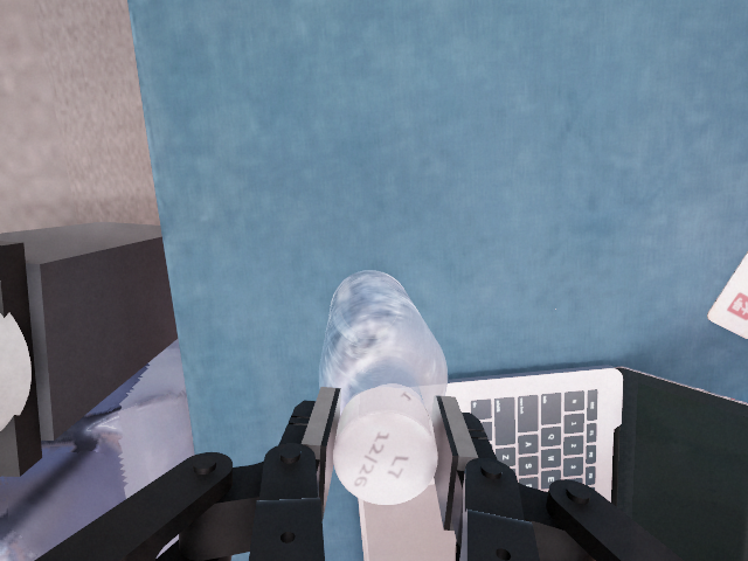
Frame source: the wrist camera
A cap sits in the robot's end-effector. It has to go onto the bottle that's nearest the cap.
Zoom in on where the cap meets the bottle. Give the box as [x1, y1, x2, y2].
[300, 330, 480, 510]
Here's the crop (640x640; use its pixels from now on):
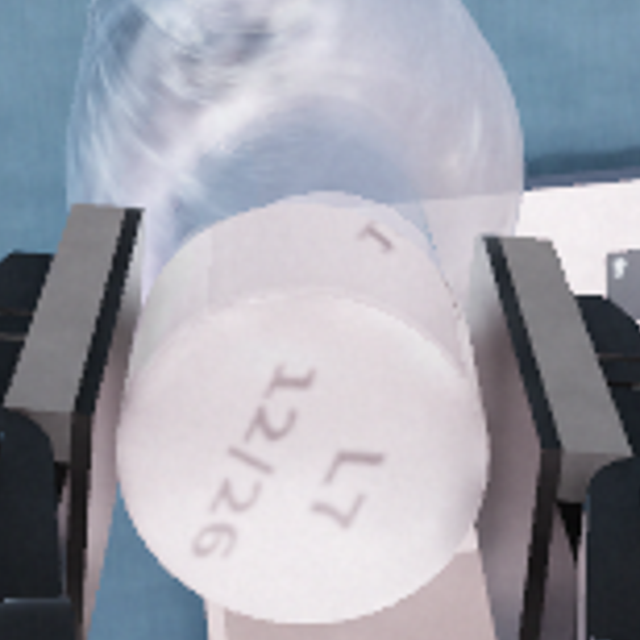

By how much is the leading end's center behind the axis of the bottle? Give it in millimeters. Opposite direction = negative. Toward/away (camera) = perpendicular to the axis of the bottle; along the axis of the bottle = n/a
-1.2

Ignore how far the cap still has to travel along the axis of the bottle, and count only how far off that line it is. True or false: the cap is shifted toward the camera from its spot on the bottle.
True

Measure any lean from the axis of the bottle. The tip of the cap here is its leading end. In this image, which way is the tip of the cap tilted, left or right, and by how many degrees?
Right, 4 degrees

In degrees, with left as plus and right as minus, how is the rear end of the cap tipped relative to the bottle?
+4°

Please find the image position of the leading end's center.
(301,360)

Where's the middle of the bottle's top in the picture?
(322,310)

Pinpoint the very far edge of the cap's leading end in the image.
(323,511)

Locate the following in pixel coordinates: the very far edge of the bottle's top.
(339,425)

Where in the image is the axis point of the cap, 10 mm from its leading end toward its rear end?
(300,420)

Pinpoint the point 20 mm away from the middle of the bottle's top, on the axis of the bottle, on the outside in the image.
(340,422)

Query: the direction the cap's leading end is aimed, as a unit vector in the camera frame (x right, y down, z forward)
[0.03, -0.19, 0.98]

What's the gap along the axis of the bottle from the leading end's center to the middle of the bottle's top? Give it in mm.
10.7 mm

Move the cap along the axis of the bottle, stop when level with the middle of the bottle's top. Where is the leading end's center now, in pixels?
(293,304)
